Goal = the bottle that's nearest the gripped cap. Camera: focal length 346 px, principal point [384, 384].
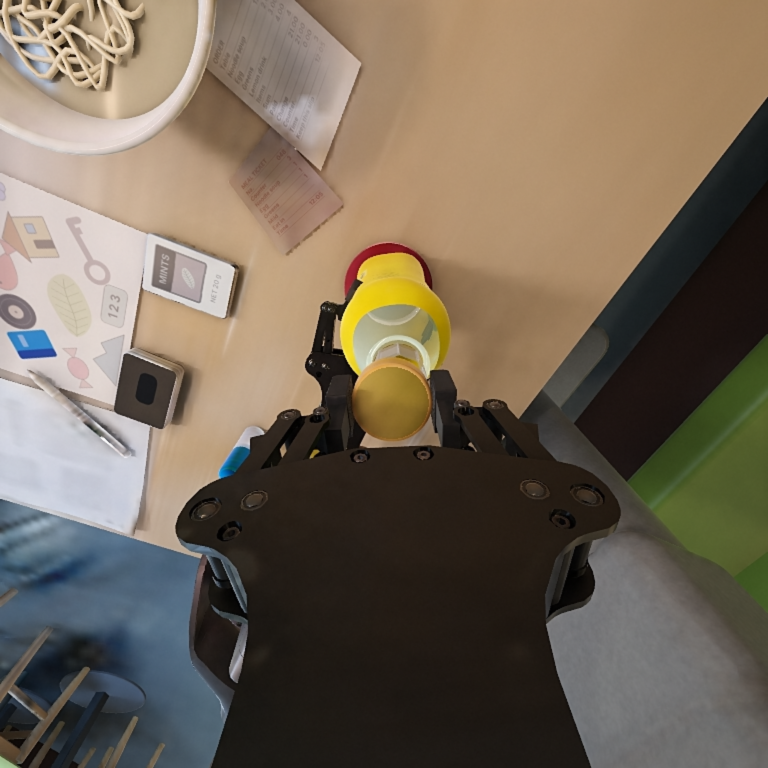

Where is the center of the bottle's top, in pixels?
[399, 378]
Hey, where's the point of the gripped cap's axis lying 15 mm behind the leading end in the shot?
[391, 402]
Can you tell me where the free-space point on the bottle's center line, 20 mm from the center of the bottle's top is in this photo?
[401, 399]
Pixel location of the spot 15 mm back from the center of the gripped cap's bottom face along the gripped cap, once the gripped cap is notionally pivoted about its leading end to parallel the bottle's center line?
[392, 413]
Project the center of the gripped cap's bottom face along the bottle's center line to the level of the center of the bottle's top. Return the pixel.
[391, 377]
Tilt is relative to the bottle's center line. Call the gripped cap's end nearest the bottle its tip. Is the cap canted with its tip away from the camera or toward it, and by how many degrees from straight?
Tip away from the camera, 16°
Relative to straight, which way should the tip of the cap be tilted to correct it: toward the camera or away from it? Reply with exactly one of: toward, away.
toward
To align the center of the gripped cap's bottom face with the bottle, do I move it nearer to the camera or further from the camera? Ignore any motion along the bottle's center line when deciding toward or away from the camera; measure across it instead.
further
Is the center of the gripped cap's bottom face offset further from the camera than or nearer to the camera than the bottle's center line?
nearer
